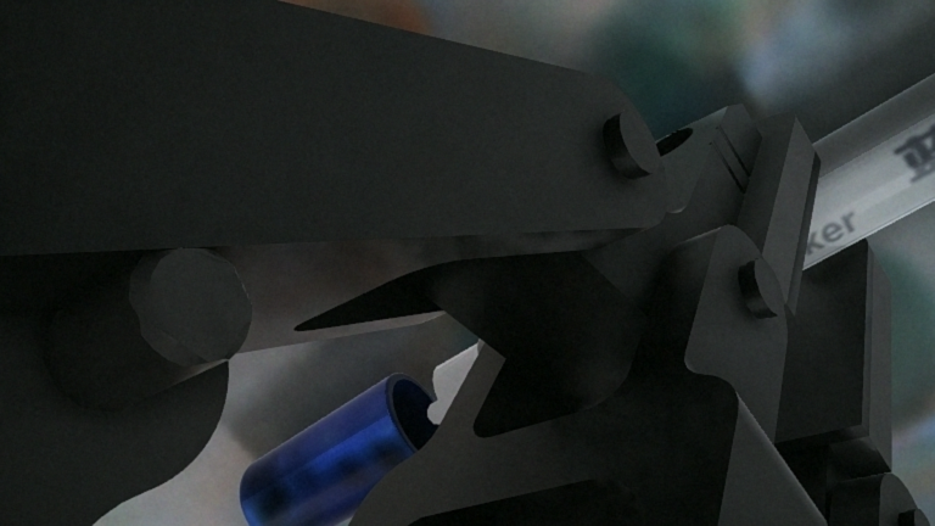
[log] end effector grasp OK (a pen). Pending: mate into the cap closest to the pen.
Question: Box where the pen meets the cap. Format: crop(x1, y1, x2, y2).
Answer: crop(370, 356, 540, 526)
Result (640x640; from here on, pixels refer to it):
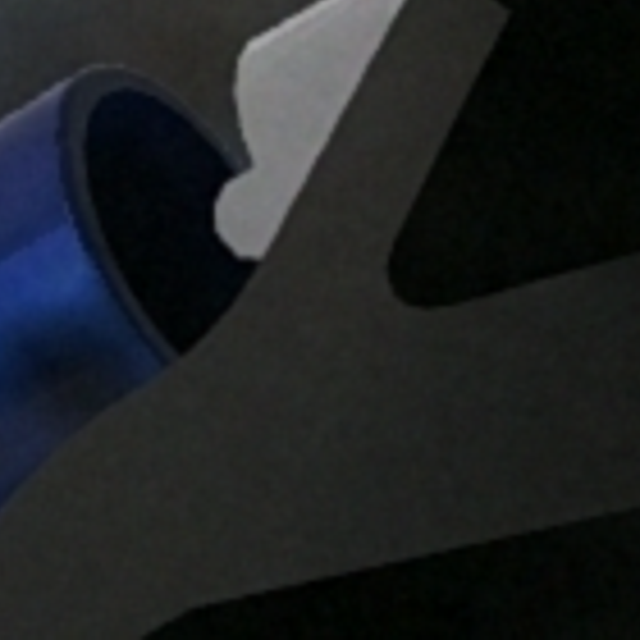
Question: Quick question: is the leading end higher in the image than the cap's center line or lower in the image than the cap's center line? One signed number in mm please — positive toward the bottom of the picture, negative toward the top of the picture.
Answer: 0.4
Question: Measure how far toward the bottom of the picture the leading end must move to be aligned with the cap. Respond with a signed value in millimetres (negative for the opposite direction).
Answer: -0.4
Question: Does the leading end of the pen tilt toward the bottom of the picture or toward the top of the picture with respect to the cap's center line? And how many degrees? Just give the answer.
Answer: 1 degree up
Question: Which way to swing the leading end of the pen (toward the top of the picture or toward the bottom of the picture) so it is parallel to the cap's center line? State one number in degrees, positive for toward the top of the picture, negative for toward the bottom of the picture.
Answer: -1
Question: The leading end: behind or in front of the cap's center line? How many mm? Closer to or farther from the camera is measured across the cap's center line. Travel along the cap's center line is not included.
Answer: 0.6 mm behind
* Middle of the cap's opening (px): (192, 240)
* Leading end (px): (223, 234)
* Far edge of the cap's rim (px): (254, 204)
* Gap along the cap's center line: 1.1 mm
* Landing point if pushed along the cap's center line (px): (203, 246)
